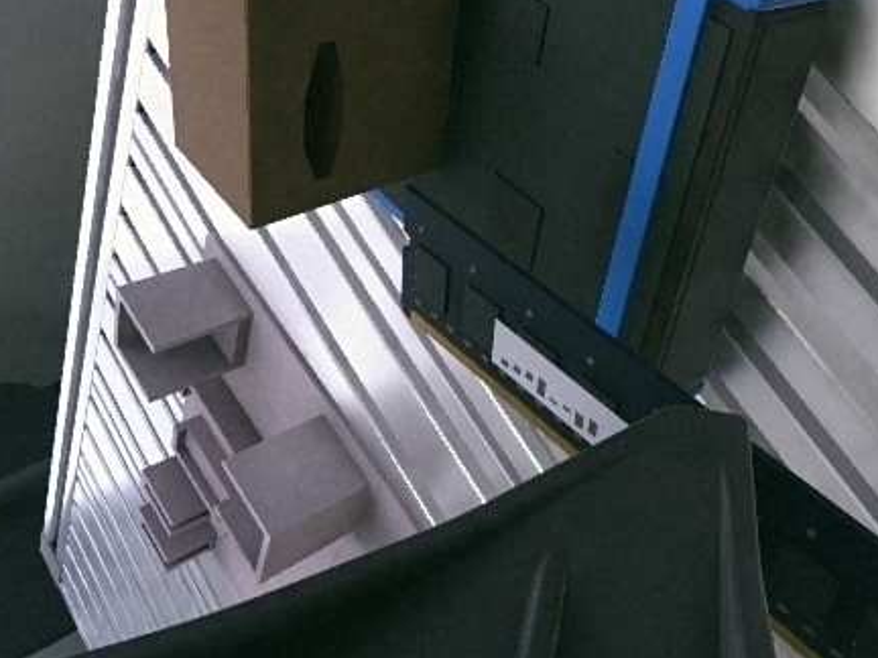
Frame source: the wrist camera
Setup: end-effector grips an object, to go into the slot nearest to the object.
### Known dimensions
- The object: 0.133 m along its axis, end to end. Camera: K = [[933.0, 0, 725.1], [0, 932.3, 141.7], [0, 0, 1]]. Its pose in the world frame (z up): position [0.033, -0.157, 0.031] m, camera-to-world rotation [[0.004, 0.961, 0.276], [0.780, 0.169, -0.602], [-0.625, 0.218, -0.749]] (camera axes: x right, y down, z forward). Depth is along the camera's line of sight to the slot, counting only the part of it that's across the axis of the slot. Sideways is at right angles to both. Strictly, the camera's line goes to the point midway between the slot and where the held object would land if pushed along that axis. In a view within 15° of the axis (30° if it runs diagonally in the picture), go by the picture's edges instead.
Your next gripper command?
Tilt the object's tail end 5 degrees down in the image, pivoting on its leading end. Shift the object 7.9 mm up in the image. Then guide it straight in.
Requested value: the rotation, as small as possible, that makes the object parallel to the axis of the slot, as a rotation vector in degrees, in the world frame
[2, -1, -4]
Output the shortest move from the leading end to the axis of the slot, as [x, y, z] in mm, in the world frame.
[-3.8, 1.6, -6.8]
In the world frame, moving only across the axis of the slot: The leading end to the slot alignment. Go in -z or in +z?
-z
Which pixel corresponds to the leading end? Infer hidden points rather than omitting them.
[405, 250]
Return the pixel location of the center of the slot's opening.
[324, 113]
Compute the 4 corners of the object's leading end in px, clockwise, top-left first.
[404, 186], [410, 184], [406, 307], [400, 310]
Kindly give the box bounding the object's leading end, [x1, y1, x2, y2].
[400, 184, 410, 310]
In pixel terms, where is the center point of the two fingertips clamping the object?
[683, 490]
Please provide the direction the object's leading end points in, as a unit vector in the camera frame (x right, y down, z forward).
[-0.77, -0.44, 0.45]
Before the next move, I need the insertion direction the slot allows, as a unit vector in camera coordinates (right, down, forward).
[-0.72, -0.52, 0.45]
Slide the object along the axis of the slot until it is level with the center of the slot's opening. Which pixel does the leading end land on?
[292, 136]
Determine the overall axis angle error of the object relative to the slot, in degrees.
5 degrees
